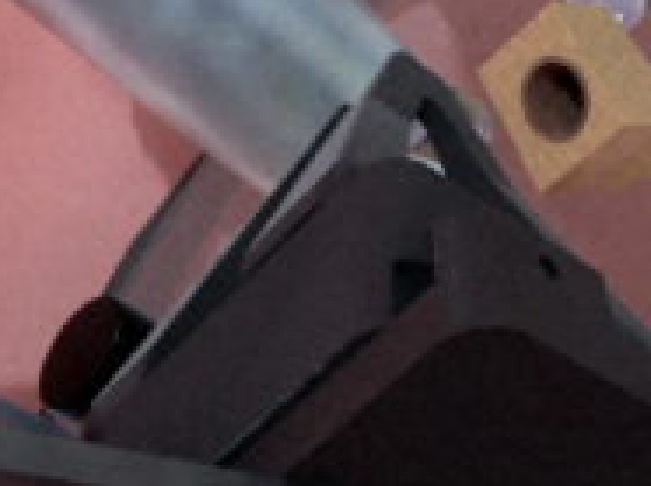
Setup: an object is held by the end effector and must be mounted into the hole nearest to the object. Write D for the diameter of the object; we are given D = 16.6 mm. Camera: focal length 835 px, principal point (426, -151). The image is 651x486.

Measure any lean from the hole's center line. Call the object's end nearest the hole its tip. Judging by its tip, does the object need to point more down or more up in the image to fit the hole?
up
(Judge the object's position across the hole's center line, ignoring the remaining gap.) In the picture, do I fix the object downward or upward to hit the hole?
Fix it upward in the picture.
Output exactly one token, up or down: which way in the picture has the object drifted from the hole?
down
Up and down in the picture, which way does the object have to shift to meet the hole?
Up
